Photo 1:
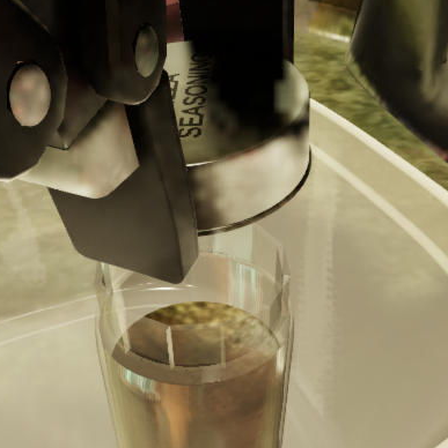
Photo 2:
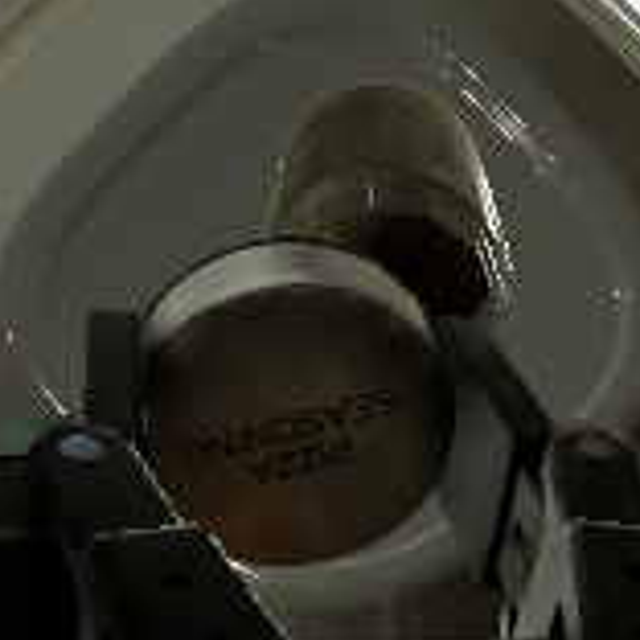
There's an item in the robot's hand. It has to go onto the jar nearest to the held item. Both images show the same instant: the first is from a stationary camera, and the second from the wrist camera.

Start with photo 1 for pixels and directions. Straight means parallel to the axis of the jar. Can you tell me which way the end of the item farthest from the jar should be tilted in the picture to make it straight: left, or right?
Right
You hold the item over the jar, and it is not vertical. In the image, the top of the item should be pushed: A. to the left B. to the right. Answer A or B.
B
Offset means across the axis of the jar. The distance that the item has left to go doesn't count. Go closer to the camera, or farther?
Closer.
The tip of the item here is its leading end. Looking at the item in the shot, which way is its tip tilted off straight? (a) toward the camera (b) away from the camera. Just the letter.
b
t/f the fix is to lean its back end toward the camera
false
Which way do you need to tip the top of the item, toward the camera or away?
away
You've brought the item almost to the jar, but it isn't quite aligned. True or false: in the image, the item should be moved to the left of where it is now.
True
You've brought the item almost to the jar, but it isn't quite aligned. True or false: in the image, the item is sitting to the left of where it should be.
False
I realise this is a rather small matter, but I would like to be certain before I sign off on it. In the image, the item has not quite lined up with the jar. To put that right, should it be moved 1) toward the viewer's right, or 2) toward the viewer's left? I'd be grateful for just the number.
2
